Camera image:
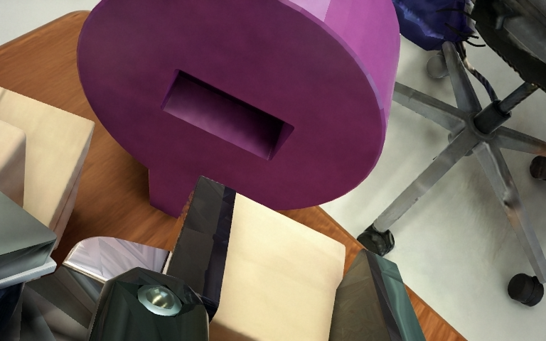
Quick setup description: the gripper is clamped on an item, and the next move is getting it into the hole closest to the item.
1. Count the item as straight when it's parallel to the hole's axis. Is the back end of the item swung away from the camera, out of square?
No
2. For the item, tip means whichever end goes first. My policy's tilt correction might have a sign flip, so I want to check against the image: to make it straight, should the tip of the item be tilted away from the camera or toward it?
The tip should be tilted toward the camera.
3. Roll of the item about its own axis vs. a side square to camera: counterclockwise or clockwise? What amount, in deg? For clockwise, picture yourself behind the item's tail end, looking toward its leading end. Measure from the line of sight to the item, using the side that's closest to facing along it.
clockwise, 17 degrees
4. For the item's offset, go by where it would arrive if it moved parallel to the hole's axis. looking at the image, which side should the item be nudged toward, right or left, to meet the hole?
left
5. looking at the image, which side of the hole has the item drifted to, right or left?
right
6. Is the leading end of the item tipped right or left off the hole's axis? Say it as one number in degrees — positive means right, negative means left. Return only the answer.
-1
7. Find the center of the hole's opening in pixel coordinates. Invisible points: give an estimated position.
(225, 117)
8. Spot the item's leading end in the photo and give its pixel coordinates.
(271, 232)
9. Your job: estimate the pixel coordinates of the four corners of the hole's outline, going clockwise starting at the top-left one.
(175, 67), (295, 127), (270, 161), (159, 108)
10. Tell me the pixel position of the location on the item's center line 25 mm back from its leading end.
(244, 335)
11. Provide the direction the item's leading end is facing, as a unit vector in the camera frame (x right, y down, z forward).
[0.19, -0.68, 0.71]
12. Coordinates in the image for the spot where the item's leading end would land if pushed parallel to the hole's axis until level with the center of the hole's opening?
(299, 139)
